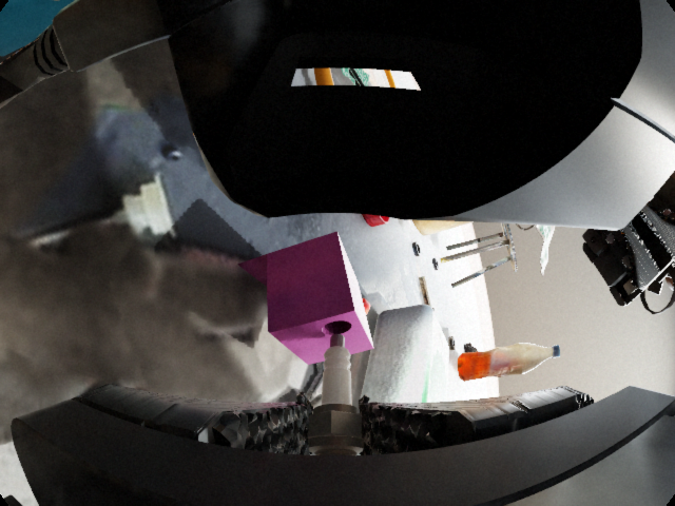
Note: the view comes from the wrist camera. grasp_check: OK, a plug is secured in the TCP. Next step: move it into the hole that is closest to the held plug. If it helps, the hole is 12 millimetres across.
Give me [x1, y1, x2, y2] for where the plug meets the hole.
[280, 290, 410, 420]
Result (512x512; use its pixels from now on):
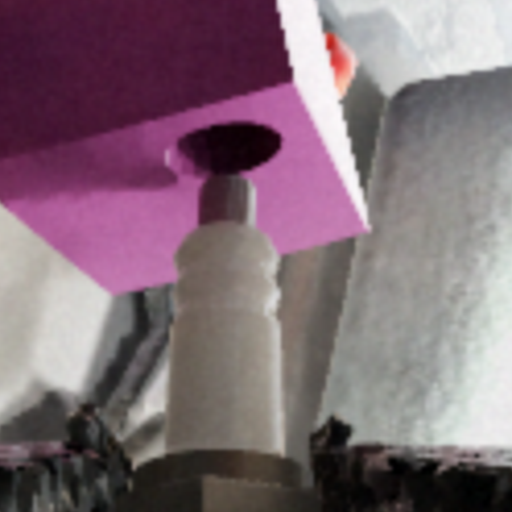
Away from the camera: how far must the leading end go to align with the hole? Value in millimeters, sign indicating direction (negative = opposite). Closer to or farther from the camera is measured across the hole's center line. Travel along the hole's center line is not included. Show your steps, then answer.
Leading end at (227, 186), hole at (224, 151)
Gap along the axis ≈ 1.9 mm
Pushed straight in, it lands at (224, 170)
Its miss has a component of 18.9 px away from the camera
Scale that way ≈ 4.25 px/mm
Offset = 18.9 / 4.25 = 4.4 mm
=> -4.4
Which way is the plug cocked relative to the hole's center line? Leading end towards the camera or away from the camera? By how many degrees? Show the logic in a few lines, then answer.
If it were straight, the plug would be seen about 65° from end-on
It's seen about 56° from end-on
Its tail end leans 65 - 56 = 9° towards the camera, so its leading end points away from the camera
=> away, 9°
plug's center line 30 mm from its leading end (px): (223, 458)
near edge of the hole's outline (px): (219, 123)
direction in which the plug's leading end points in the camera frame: [0.01, -0.64, 0.77]
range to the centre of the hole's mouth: 11.5 cm
